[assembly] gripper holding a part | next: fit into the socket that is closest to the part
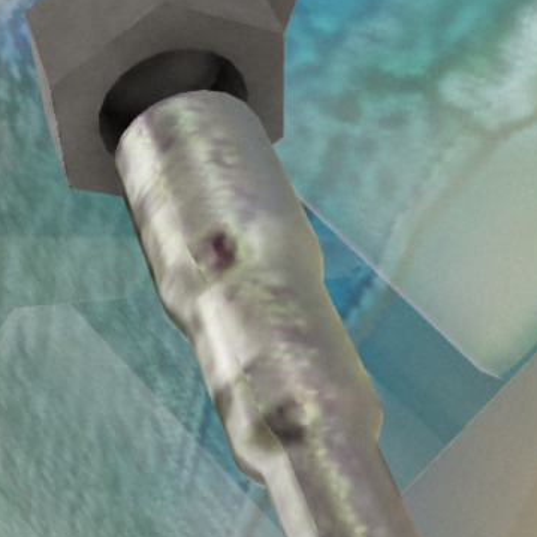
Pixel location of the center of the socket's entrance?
[174, 113]
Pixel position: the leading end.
[187, 150]
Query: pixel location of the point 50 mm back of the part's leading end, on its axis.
[292, 400]
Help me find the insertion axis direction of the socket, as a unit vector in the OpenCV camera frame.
[-0.30, -0.72, 0.63]
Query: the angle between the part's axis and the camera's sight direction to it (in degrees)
44 deg
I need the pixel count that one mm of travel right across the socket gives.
6.1
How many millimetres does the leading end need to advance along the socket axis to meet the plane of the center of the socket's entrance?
11.1 mm
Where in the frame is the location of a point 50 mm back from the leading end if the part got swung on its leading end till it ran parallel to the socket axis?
[295, 396]
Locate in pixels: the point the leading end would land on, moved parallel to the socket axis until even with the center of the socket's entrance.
[168, 106]
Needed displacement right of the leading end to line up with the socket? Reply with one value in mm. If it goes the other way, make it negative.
+0.4
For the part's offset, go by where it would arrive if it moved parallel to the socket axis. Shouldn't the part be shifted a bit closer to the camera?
No
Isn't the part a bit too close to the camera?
Yes
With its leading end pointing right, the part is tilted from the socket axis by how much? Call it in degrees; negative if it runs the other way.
+1
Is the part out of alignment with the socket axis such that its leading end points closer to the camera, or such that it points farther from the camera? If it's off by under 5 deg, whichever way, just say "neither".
neither
